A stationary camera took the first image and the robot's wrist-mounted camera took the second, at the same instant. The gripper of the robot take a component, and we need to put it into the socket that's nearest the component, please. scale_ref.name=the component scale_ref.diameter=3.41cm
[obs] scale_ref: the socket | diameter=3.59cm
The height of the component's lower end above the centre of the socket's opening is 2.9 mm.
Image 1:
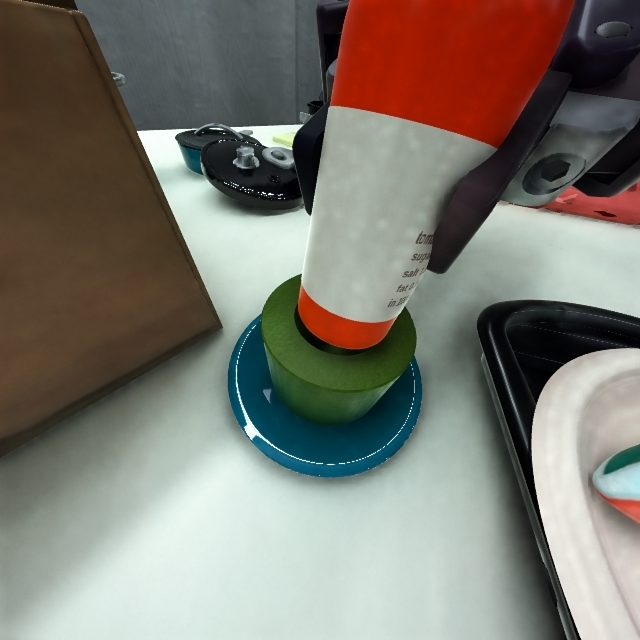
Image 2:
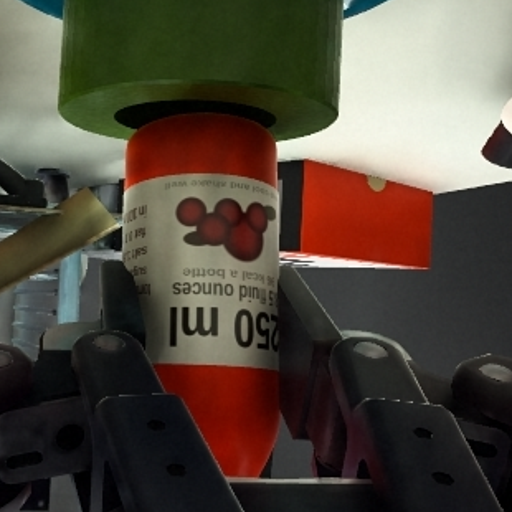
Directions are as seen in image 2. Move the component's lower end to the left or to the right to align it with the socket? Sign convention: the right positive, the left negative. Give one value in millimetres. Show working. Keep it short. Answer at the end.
Leading end at (200, 136), socket at (193, 120)
Gap along the axis ≈ 2.9 mm
Pushed straight in, it lands at (200, 123)
Its miss has a component of 7.1 px to the right
Scale that way ≈ 4.48 px/mm
Offset = 7.1 / 4.48 = 1.6 mm
Final answer: -1.6

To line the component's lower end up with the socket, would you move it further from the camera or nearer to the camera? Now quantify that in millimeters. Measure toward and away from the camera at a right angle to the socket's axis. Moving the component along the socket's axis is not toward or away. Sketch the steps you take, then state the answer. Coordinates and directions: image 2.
Image 2: leading end at (200, 136), socket at (193, 120)
Image 1: leading end at (341, 318), socket at (339, 315)
Let g be the gap along the axis, d the offset away from image 2's camera, and s the offset to the right in image 2
s ≈ 1.6 mm
In image 2 it looks 3.6 mm out along the axis: 0.97 g + 0.22 d = 3.6
In image 1 it looks -0.8 mm out along the axis: 0.67 g - 0.72 d - 0.16 s = -0.8
Solving: g = 2.9 mm, d = 3.5 mm
Final answer: 3.5 mm nearer

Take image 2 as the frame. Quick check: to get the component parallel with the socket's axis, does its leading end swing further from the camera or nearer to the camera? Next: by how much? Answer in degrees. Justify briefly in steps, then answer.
If it were straight, the component would be seen about 78° from end-on
It's seen about 69° from end-on
Its rear end leans 78 - 69 = 9° nearer to the camera, so its leading end points further from the camera
Final answer: 9° nearer
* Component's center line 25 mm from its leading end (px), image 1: (363, 256)
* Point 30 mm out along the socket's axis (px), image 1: (356, 247)
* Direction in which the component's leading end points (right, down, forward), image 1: [-0.20, 0.72, 0.66]
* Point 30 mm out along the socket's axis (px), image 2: (187, 253)
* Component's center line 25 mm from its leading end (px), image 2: (199, 243)
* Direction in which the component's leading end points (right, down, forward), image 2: [0.04, -0.98, 0.20]
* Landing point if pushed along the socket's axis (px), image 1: (340, 323)

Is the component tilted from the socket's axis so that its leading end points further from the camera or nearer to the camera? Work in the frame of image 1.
Nearer

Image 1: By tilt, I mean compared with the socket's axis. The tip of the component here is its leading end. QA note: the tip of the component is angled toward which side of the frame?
Left

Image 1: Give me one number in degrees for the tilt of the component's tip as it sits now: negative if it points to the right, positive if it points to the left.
+4°
